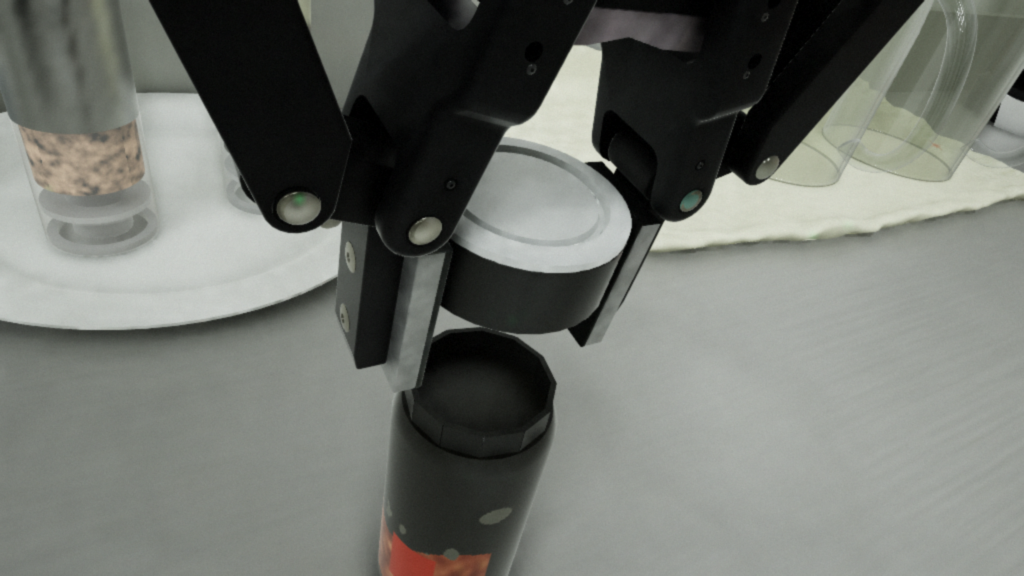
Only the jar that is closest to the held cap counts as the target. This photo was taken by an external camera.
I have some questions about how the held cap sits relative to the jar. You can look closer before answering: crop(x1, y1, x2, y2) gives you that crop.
crop(280, 160, 650, 530)
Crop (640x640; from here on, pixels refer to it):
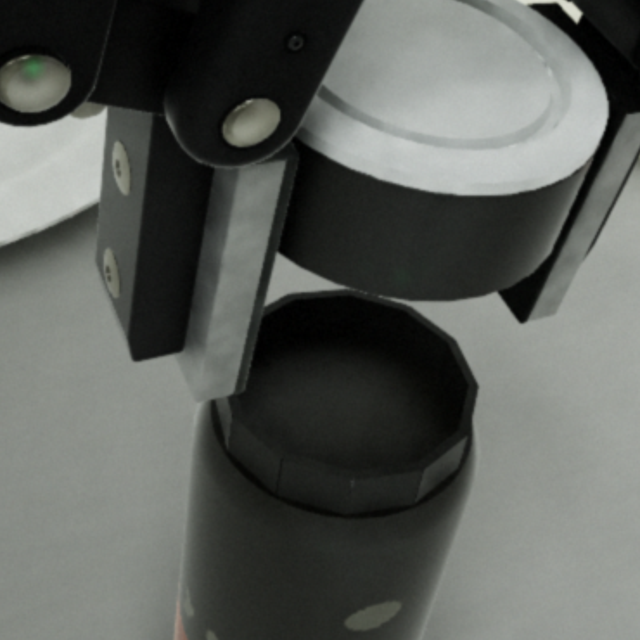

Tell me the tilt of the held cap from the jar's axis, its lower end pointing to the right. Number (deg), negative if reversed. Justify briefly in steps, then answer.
Lower end at (391,173)
10 mm back along its center line: (411,105)
If it were straight, that would be at (407,101)
The difference has a component of 5.6 px to the right
At about 8.97 px/mm, that's 5.6 / 8.97 = 0.6 mm
Its rear end leans asin(0.6 / 10) = 3° that way, so its lower end points to the left
Final answer: -3

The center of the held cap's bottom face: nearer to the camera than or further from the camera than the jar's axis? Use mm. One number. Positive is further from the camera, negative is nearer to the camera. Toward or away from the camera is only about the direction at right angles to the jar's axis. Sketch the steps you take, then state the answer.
Lower end at (391,173), jar at (351,375)
Gap along the axis ≈ 34.0 mm
Pushed straight on, it lands at (348,376)
Its miss has a component of 2.1 px nearer to the camera
Scale that way ≈ 5.24 px/mm
Offset = 2.1 / 5.24 = 0.4 mm
Final answer: -0.4

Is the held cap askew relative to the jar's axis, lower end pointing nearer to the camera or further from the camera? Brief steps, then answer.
If it were straight, the held cap would be seen about 56° from end-on
It's seen about 52° from end-on
Its rear end leans 56 - 52 = 4° nearer to the camera, so its lower end points further from the camera
Final answer: further

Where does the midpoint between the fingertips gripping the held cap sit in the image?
(349,308)

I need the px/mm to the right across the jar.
7.3

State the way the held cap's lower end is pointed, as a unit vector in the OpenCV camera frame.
[-0.23, 0.73, 0.64]
